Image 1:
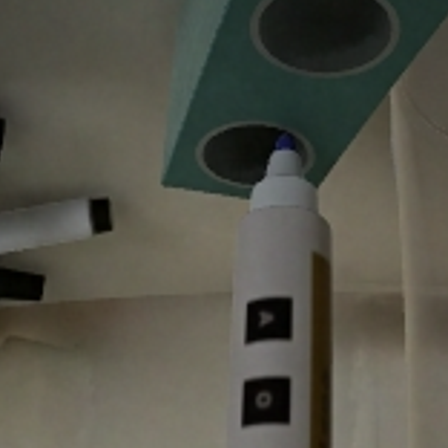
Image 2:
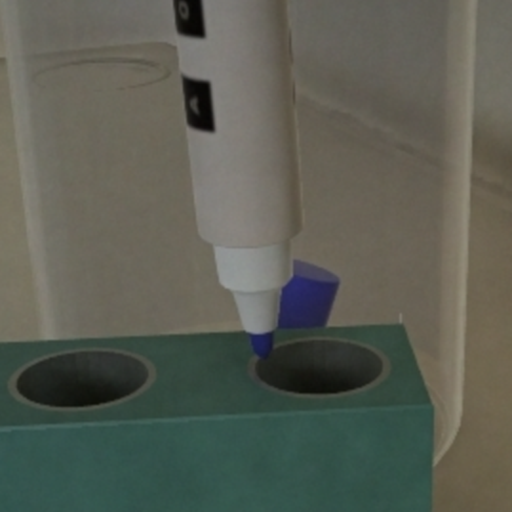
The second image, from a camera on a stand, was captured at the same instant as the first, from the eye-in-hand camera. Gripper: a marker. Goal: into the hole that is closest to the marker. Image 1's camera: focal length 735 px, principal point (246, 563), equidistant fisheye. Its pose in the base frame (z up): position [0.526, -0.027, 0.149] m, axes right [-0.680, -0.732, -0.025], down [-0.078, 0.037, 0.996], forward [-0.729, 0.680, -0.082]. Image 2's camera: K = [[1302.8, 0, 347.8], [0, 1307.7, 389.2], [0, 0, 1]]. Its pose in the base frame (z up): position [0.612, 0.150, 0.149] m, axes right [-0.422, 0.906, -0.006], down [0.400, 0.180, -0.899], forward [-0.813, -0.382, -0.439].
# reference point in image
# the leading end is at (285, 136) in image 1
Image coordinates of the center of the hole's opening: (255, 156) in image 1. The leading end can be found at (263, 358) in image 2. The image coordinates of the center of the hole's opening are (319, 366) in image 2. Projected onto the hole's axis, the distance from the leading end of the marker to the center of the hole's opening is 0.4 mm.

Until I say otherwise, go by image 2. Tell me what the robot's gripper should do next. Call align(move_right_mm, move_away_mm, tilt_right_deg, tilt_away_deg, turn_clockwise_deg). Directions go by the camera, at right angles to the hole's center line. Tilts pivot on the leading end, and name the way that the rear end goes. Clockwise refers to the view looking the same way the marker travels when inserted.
align(9.4, -3.0, 3, 2, 0)
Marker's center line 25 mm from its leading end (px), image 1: (283, 238)
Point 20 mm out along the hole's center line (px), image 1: (253, 237)
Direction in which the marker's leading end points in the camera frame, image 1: [0.04, -0.99, 0.14]
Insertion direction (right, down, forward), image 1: [0.03, -1.00, 0.08]
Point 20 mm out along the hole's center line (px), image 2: (317, 254)
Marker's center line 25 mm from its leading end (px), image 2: (250, 219)
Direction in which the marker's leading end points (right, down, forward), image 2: [0.05, 0.88, 0.47]
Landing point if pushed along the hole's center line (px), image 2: (263, 360)
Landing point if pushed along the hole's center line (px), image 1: (285, 134)
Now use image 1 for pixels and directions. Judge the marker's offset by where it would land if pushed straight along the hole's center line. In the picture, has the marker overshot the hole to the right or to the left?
It has overshot to the right.
